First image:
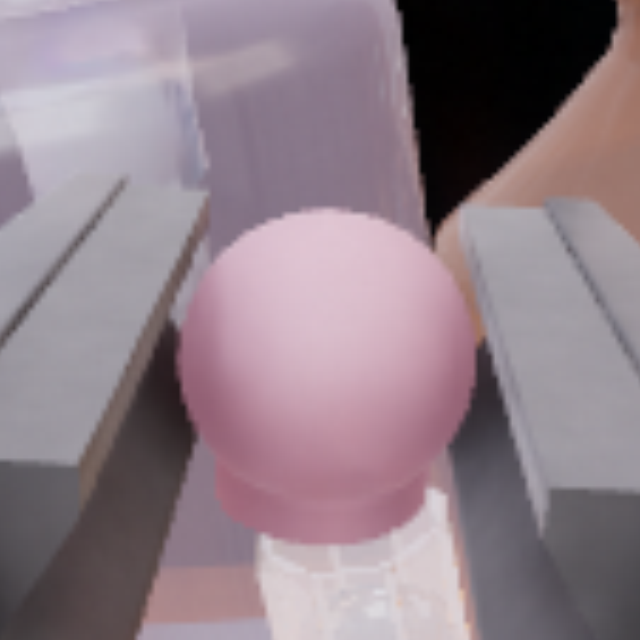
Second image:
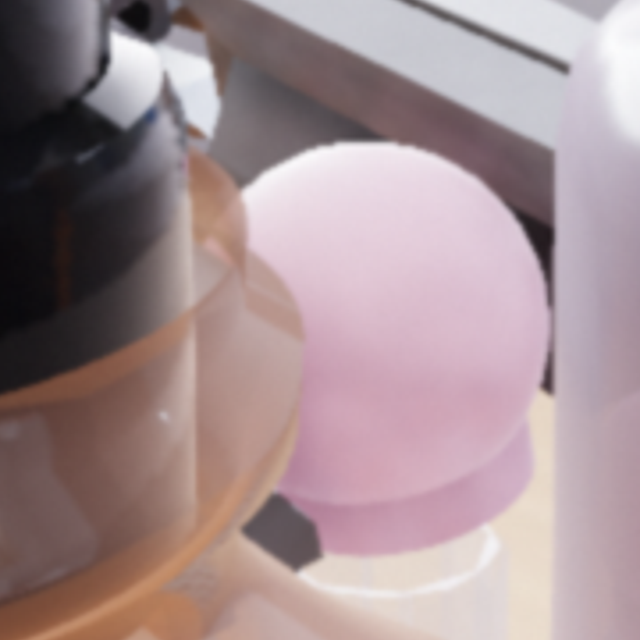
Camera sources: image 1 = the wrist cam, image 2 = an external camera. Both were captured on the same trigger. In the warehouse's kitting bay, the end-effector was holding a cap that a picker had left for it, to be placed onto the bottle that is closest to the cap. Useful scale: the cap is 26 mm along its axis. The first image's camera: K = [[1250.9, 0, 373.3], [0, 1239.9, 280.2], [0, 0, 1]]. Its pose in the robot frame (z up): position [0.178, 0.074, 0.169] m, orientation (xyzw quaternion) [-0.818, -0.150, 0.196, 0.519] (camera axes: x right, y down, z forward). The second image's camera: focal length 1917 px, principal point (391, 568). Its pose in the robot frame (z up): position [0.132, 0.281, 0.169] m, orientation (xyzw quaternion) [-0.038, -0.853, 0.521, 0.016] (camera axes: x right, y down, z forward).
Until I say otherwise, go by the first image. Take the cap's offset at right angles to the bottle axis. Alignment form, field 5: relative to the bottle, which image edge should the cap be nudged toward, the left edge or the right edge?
Right edge
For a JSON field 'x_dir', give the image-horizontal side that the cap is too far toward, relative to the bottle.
left
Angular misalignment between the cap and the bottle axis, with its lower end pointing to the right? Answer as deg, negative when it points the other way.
-13
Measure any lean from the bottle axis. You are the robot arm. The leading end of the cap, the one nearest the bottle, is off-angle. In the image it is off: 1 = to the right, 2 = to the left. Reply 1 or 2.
2
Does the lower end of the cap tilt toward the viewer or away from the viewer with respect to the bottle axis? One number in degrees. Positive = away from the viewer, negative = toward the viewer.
3
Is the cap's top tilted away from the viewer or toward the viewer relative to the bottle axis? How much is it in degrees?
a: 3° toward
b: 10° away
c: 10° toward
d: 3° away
a
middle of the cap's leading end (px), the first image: (320, 483)
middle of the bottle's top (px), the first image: (351, 519)
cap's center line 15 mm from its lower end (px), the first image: (328, 336)
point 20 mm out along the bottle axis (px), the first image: (311, 325)
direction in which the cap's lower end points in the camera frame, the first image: [-0.06, 0.91, 0.41]
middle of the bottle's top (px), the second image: (383, 543)
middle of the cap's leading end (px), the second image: (407, 484)
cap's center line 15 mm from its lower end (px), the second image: (361, 302)
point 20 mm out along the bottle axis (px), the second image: (379, 284)
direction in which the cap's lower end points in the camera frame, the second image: [0.22, 0.82, 0.53]
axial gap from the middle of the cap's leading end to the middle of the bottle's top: 0.43 cm
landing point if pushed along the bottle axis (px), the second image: (407, 536)
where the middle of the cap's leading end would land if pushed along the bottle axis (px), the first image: (329, 523)
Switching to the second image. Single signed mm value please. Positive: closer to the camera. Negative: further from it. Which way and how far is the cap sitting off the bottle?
-1.1
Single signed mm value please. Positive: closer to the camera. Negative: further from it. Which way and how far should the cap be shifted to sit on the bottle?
1.1
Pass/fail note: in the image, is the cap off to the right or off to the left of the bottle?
Off to the right
